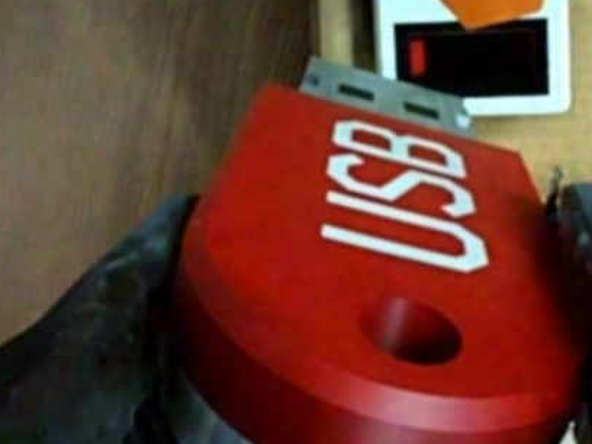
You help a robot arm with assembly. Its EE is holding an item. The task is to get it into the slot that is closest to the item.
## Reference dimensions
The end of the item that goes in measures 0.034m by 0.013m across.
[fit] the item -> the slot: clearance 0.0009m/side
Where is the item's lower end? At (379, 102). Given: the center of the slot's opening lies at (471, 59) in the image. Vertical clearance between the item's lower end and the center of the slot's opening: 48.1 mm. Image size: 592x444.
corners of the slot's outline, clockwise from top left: (400, 29), (541, 24), (542, 89), (403, 93)
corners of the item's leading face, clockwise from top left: (312, 54), (462, 97), (444, 148), (297, 107)
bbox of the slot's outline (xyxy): [400, 24, 542, 93]
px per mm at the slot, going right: 3.6
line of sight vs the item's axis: 18 degrees
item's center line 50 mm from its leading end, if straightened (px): (329, 165)
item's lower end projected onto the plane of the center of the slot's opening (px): (406, 70)
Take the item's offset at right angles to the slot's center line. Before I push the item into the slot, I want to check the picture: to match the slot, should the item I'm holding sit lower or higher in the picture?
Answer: higher
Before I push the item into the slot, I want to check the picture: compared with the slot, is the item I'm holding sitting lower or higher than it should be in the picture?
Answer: lower
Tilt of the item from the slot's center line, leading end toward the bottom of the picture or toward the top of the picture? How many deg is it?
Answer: up, 7 degrees
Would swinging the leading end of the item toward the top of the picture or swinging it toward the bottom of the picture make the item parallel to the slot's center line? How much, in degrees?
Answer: down, 7 degrees
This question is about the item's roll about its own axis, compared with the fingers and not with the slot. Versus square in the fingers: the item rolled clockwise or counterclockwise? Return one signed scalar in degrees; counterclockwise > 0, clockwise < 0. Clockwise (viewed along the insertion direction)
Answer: -18
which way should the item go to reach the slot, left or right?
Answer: right
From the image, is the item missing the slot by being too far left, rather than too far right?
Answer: Yes
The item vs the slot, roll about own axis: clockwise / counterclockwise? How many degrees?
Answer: clockwise, 20 degrees
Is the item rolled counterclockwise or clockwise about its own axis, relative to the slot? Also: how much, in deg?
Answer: clockwise, 20 degrees
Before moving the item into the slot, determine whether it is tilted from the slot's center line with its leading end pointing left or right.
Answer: left
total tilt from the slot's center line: 11 degrees
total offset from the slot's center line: 18.6 mm
